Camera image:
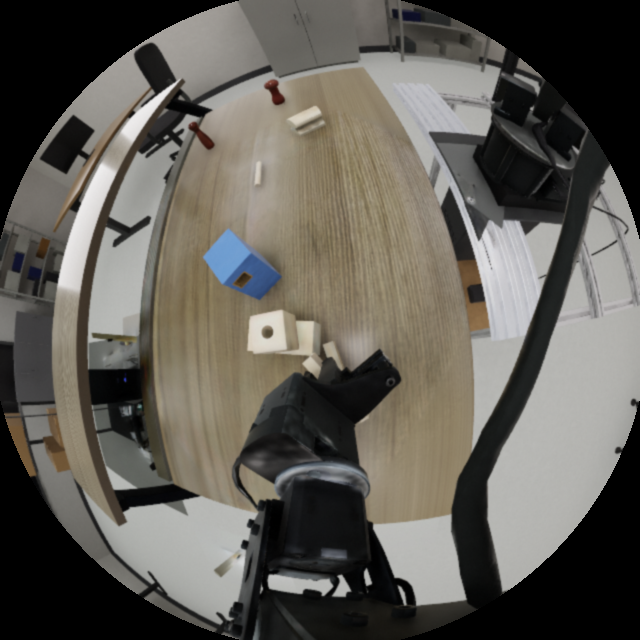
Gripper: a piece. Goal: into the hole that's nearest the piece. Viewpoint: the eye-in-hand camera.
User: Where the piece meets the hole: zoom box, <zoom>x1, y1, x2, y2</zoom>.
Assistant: <zoom>210, 250, 350, 390</zoom>
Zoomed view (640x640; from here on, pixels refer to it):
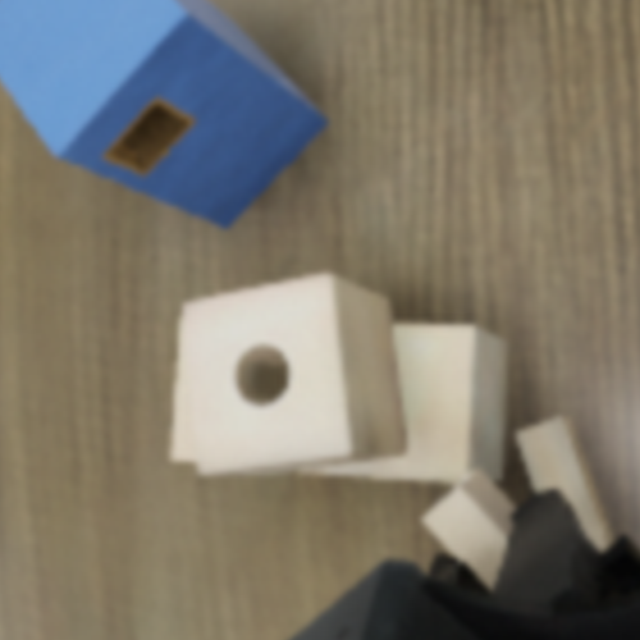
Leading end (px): (449, 492)
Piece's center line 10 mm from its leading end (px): (488, 535)
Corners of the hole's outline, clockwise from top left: (155, 102), (189, 123), (145, 171), (108, 154)
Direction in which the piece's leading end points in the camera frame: [-0.67, -0.74, 0.04]
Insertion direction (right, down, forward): [-0.67, -0.71, 0.24]
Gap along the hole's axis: 88.6 mm
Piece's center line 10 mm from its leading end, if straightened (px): (488, 535)
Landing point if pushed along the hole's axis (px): (161, 154)
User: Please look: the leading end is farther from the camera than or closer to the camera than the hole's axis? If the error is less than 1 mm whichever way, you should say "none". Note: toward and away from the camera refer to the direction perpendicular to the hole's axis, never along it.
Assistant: Farther
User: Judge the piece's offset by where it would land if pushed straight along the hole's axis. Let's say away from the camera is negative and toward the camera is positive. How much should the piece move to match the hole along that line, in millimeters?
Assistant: +7.1 mm
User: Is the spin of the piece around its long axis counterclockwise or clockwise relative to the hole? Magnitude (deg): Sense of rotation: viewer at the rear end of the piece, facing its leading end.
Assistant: Unclear from this view: somewhere between 3° clockwise and 33° counterclockwise. A closer look or another angle would help.
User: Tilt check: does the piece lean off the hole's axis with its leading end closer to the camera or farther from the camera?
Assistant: Closer
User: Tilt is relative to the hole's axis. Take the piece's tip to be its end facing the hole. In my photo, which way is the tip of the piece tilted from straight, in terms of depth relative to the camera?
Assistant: Toward the camera
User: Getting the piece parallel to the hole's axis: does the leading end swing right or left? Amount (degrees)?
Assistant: 1° right
